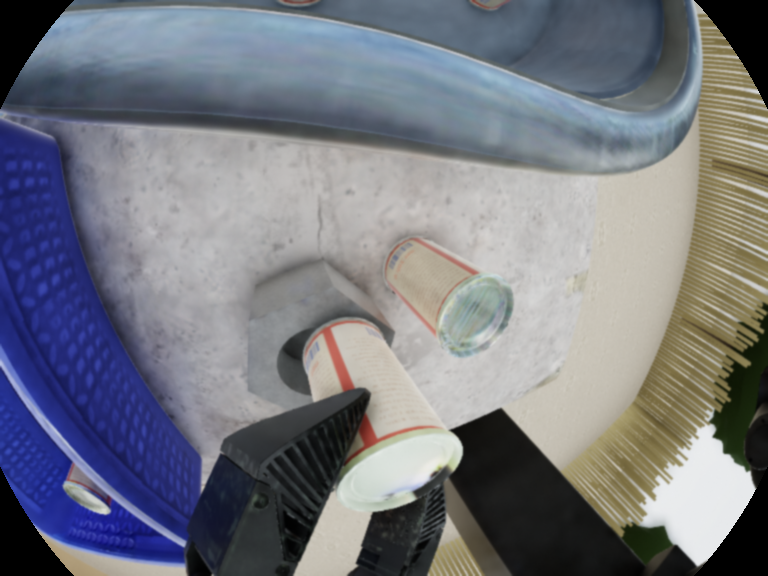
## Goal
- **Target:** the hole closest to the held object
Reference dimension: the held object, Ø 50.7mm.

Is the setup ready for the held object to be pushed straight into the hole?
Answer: Not yet. Shift the held object 16 mm to the left and 4 mm further from the camera. Then guide it straight in.
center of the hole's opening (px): (319, 364)
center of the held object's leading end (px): (345, 355)
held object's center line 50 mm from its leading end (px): (371, 413)
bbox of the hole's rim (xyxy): [276, 326, 361, 395]
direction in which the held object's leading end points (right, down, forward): [-0.34, -0.35, 0.87]
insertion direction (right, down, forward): [-0.33, -0.38, 0.87]
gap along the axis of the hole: 4 mm
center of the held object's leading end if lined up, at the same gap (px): (320, 368)
